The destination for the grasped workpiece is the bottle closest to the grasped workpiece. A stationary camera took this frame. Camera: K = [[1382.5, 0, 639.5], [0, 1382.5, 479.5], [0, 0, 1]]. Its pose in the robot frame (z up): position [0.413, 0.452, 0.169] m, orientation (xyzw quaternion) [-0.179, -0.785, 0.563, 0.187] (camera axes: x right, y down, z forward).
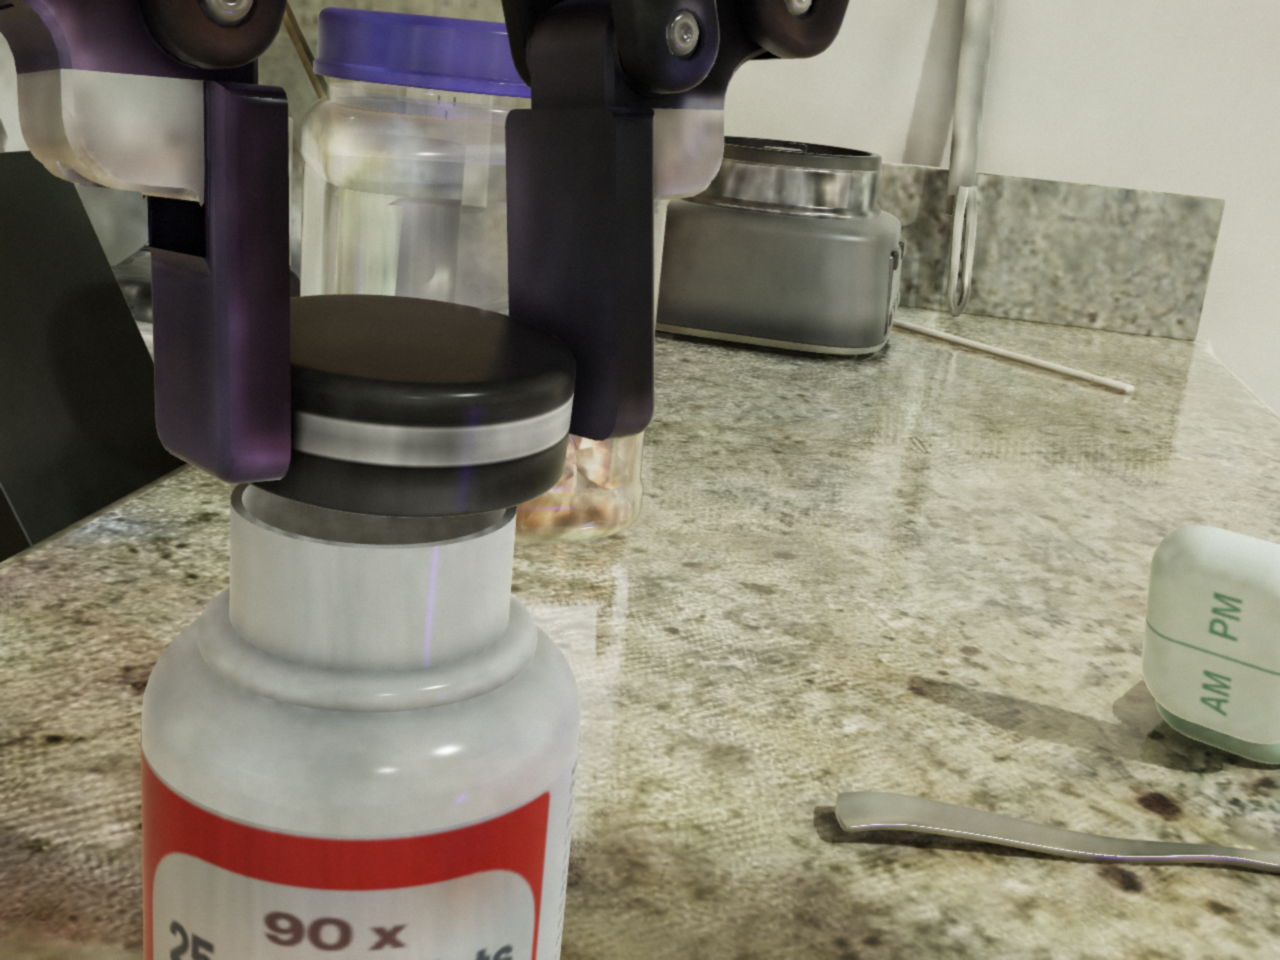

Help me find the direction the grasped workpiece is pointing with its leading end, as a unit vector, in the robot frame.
[0.01, -0.06, -1.00]
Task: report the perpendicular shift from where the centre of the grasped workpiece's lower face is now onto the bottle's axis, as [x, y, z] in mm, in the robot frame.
[3.8, 5.2, 0.0]
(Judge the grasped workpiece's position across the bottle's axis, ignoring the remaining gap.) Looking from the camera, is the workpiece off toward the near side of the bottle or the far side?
Far side
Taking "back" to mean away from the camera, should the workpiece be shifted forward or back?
forward
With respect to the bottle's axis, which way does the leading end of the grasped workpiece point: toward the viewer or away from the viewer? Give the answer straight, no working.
Away
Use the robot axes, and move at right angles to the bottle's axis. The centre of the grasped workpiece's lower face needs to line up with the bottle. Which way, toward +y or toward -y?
+y
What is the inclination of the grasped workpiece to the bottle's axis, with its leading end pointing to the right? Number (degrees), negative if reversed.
-1.4
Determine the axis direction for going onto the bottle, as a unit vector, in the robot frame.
[0.00, 0.00, -1.00]
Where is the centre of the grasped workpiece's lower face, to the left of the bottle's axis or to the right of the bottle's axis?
Right
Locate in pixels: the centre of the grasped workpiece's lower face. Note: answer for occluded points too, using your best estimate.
[393, 453]
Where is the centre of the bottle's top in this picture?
[376, 498]
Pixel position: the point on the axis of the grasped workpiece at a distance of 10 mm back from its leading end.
[399, 371]
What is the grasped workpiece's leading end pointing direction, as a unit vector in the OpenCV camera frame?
[-0.12, 0.93, 0.34]
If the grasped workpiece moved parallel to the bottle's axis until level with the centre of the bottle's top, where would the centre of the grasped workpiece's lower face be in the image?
[392, 482]
